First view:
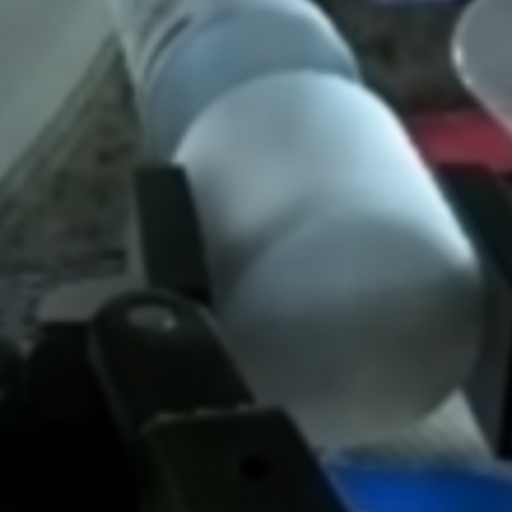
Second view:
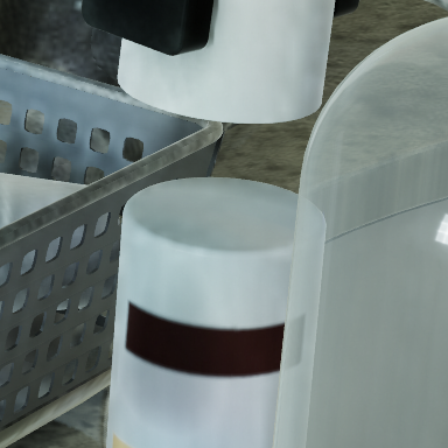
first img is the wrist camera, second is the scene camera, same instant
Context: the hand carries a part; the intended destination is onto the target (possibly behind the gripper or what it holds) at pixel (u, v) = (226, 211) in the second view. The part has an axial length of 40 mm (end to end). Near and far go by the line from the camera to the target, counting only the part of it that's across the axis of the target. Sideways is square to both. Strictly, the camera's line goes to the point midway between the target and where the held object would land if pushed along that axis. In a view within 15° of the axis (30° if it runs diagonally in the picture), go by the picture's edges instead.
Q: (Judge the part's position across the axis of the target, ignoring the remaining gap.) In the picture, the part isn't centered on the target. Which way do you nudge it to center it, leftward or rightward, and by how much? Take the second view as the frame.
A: Rightward, 3 mm

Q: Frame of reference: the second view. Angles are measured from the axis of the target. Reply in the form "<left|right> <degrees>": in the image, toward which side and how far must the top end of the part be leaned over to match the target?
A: left 2.3

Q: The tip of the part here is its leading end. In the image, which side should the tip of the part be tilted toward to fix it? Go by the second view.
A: Right

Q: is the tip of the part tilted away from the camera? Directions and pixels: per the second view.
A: no

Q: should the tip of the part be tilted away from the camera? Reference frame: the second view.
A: yes
